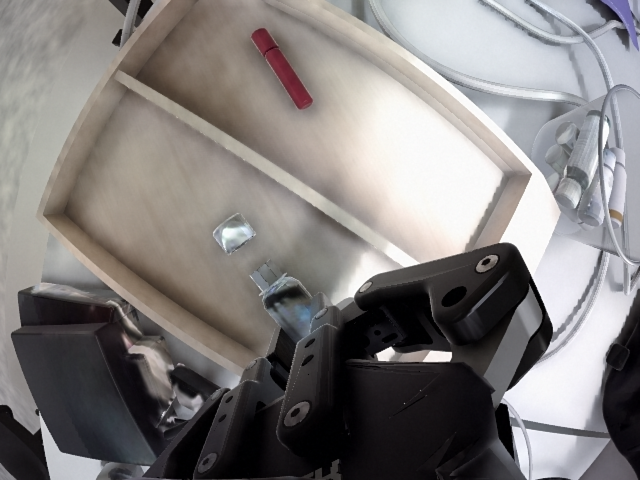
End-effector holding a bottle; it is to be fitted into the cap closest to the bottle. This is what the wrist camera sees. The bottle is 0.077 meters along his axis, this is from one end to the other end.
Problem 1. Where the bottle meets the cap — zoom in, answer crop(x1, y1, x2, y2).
crop(190, 220, 330, 360)
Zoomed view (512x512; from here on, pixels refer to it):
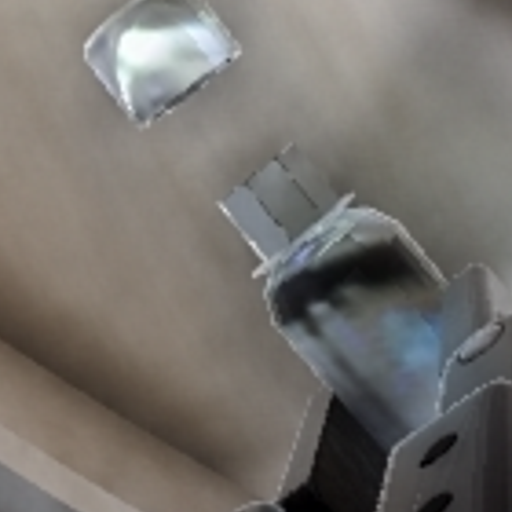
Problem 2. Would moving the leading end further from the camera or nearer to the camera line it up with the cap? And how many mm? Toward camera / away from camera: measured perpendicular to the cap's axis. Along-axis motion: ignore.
Hard to tell from this view: somewhere between 14 mm nearer and 17 mm further. A closer look or another angle would help.
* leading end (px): x=255, y=173
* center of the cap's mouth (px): x=190, y=89
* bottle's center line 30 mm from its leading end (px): x=397, y=345
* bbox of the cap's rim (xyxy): [147, 55, 234, 124]
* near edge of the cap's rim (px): x=188, y=86
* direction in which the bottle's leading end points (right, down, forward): [-0.62, -0.78, -0.06]
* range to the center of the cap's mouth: 14.9 cm
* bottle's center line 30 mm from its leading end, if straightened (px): x=395, y=345
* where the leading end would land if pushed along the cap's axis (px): x=189, y=89
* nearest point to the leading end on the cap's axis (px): x=255, y=172
